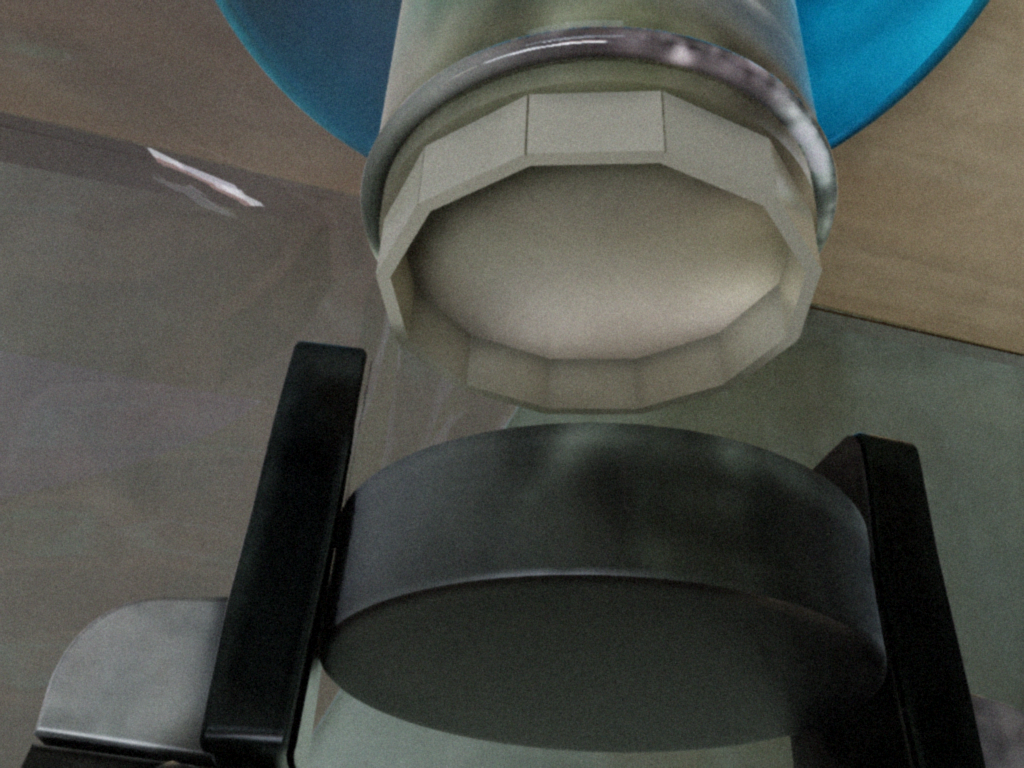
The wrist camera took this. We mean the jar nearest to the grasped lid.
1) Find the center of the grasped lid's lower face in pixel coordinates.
[595, 558]
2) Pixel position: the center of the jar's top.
[593, 308]
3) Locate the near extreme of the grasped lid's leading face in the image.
[595, 419]
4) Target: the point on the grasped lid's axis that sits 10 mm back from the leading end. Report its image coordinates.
[595, 660]
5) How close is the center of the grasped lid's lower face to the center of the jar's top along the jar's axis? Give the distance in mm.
22.8 mm
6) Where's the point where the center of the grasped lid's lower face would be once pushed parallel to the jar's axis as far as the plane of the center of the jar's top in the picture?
[594, 362]
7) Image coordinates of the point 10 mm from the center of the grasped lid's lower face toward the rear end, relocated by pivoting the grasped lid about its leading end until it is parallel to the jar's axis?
[596, 661]
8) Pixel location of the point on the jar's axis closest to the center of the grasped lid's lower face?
[594, 516]
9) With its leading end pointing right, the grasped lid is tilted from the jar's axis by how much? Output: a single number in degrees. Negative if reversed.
0
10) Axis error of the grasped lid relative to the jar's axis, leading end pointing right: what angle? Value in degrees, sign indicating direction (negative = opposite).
0
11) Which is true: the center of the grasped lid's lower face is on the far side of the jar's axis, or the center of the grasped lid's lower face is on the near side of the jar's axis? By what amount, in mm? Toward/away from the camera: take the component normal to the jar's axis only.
10.0 mm to the far side
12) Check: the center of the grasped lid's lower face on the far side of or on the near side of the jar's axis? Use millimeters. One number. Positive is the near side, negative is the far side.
-10.0
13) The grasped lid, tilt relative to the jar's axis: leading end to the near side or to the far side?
far side
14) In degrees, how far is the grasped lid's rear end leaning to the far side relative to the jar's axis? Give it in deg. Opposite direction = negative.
-3
